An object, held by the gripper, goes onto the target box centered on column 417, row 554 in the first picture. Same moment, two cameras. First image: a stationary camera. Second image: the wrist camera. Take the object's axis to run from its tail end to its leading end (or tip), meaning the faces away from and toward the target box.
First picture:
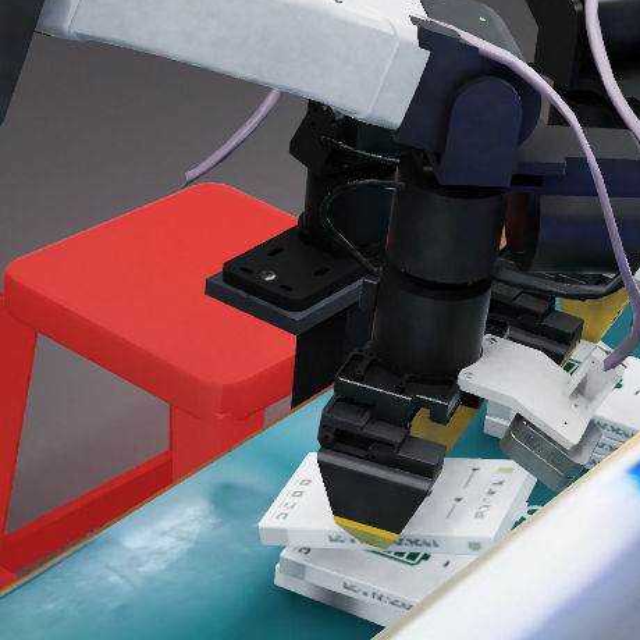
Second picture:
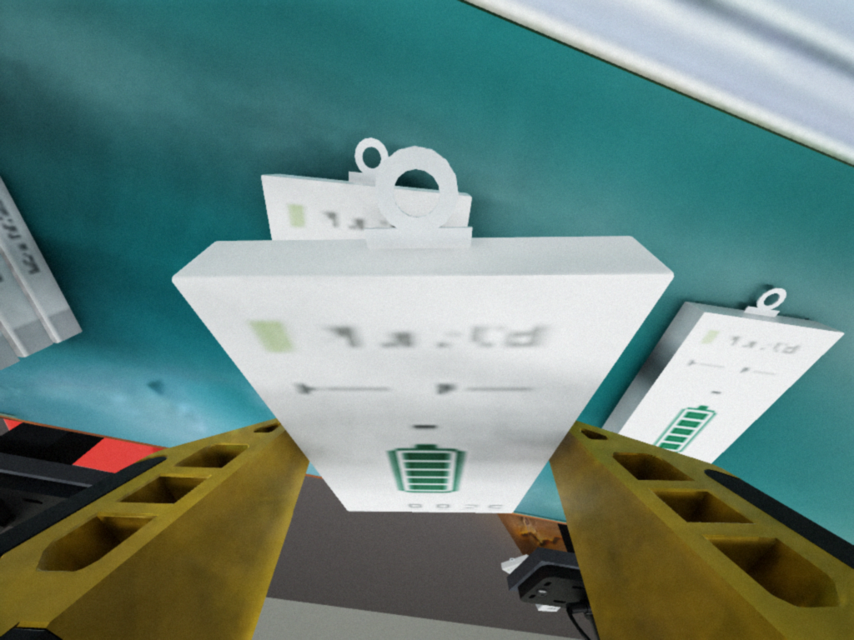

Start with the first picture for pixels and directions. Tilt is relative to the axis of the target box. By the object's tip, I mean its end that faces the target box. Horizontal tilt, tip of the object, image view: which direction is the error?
Right
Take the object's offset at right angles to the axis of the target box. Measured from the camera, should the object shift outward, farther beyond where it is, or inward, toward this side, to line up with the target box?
Outward
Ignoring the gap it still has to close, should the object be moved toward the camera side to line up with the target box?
No
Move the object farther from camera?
Yes
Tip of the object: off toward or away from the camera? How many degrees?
Toward, 3.7°
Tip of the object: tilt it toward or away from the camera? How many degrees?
Away, 3.7°
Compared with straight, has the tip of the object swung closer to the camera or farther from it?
closer
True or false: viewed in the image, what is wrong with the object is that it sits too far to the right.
False
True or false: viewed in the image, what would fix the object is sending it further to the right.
True
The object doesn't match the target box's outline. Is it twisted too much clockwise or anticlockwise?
anticlockwise
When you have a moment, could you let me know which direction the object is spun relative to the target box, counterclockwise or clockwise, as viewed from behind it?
Counterclockwise
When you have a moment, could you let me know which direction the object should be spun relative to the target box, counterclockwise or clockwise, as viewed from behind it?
Clockwise
